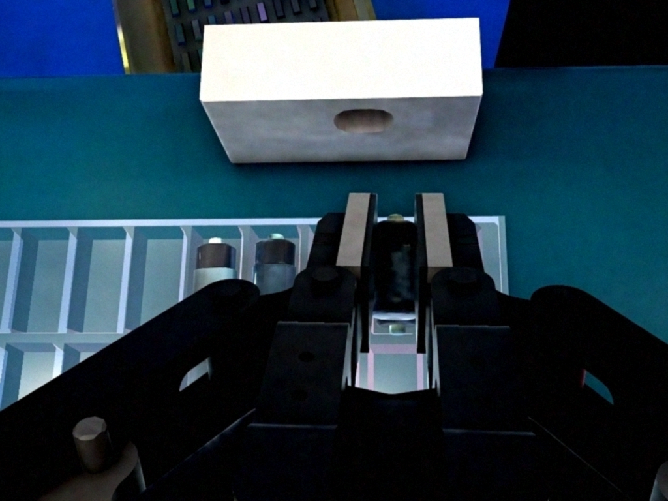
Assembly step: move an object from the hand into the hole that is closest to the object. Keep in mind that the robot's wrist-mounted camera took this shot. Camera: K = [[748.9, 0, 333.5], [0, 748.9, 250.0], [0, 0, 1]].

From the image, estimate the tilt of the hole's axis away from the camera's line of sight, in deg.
64°
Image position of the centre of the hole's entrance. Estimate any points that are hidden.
(363, 121)
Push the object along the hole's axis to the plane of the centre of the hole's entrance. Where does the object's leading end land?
(394, 127)
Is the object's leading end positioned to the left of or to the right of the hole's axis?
right
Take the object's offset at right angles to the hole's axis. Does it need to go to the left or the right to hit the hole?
left
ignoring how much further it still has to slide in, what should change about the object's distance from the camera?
make it closer
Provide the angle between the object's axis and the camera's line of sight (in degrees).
71°
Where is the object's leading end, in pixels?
(395, 216)
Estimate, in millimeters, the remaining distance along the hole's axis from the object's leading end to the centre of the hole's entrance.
25 mm
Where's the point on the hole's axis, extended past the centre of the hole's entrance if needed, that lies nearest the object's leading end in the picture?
(364, 211)
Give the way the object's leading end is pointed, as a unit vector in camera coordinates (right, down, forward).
[0.03, -0.96, 0.28]
